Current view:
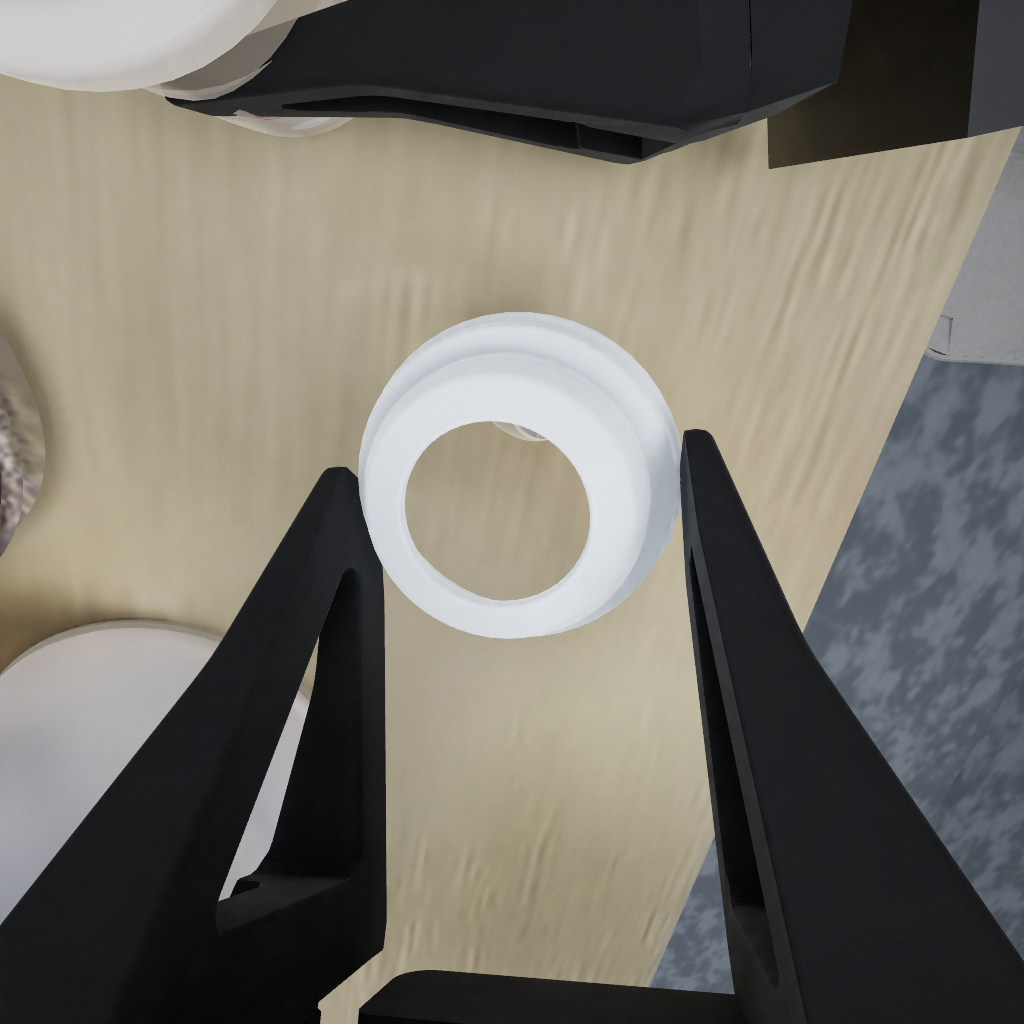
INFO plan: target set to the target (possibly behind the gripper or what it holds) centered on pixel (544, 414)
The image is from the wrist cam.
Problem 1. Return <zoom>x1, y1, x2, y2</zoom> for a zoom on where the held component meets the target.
<zoom>250, 190, 730, 670</zoom>
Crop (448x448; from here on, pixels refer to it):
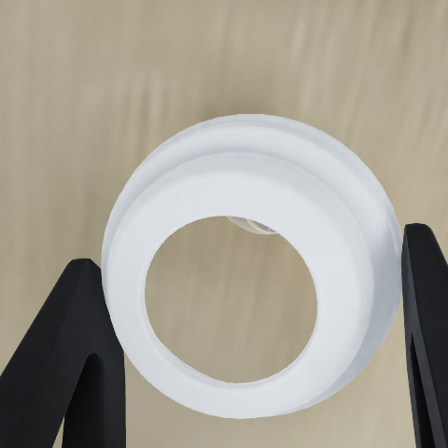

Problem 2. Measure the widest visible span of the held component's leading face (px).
293

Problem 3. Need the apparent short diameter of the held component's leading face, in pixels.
281

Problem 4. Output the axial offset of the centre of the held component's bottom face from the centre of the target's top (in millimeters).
11

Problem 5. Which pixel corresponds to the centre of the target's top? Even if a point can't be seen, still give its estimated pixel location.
[275, 209]

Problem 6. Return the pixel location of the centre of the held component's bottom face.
[252, 267]

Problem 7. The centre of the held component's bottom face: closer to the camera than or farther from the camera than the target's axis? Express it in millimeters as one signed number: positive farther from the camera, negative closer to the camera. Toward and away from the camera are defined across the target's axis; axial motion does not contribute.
+6

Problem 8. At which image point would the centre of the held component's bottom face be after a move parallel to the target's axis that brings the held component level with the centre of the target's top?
[250, 245]

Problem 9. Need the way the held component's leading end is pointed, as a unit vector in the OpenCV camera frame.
[0.16, -0.28, 0.95]

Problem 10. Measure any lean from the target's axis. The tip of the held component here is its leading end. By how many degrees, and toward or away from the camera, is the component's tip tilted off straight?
10 degrees, away from the camera.
